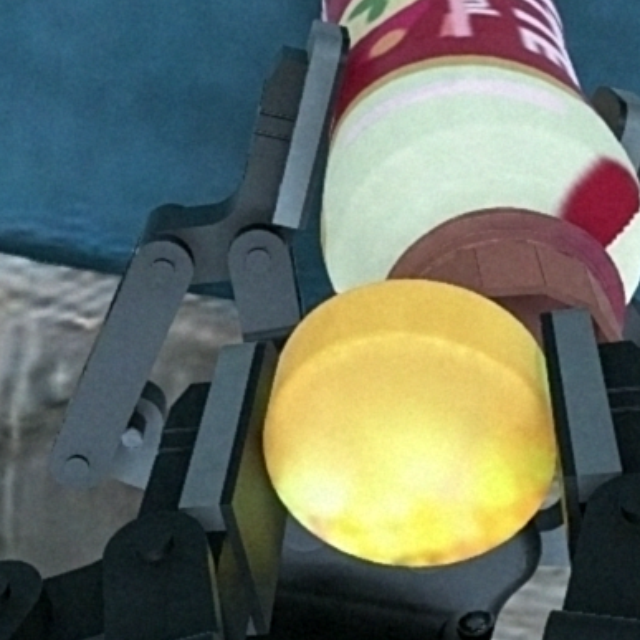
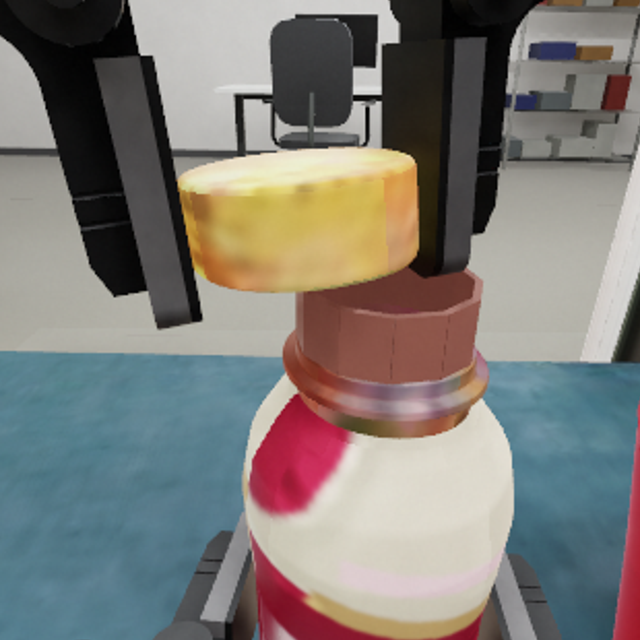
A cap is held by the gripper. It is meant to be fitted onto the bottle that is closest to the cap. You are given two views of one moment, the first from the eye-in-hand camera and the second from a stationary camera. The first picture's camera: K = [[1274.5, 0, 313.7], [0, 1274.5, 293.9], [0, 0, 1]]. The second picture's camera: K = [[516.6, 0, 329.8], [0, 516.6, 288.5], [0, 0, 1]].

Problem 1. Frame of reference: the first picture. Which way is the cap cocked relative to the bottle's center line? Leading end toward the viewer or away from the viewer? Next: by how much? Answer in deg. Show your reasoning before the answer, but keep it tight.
If it were straight, the cap would be seen about 36° from end-on
It's seen about 35° from end-on
Its tail end leans 36 - 35 = 1° toward the viewer, so its leading end points away from the viewer
Answer: Away, 1°
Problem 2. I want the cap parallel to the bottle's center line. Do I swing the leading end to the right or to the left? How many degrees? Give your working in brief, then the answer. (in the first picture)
Leading end at (414, 387)
10 mm back along its center line: (412, 430)
If it were straight, that would be at (418, 431)
The difference has a component of 5.3 px to the left
At about 7.42 px/mm, that's 5.3 / 7.42 = 0.7 mm
Its tail end leans asin(0.7 / 10) = 4° that way, so its leading end points to the right
Answer: Left, 4°
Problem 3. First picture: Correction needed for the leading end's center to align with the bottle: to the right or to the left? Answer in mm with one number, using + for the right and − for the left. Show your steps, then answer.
Leading end at (414, 387), bottle at (513, 383)
Gap along the axis ≈ 3.7 mm
Pushed straight on, it lands at (413, 372)
Its miss has a component of 97.7 px to the left
Scale that way ≈ 6.97 px/mm
Offset = 97.7 / 6.97 = 14.0 mm
Answer: 14.0
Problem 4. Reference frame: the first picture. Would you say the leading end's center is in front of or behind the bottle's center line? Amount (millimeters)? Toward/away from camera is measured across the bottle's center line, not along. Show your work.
The first picture: leading end at (414, 387), bottle at (513, 383)
The second picture: leading end at (306, 256), bottle at (389, 276)
Let g be the gap along the axis, d the offset away from the first picture's camera, and s the offset to the right in the first picture
s ≈ -14.0 mm
In the first picture it looks -1.9 mm out along the axis: 0.6 g + 0.8 d + 0.05 s = -1.9
In the second picture it looks 2.6 mm out along the axis: 0.93 g - 0.34 d + 0.16 s = 2.6
Solving: g = 3.7 mm, d = -4.2 mm
Answer: In front, 4.2 mm
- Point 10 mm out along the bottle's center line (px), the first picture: (521, 426)
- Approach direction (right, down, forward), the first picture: [0.02, -0.53, 0.85]
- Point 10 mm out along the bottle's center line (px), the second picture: (392, 222)
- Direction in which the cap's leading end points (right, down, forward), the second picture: [0.07, 0.92, 0.40]
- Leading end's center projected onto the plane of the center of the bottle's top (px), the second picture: (307, 276)
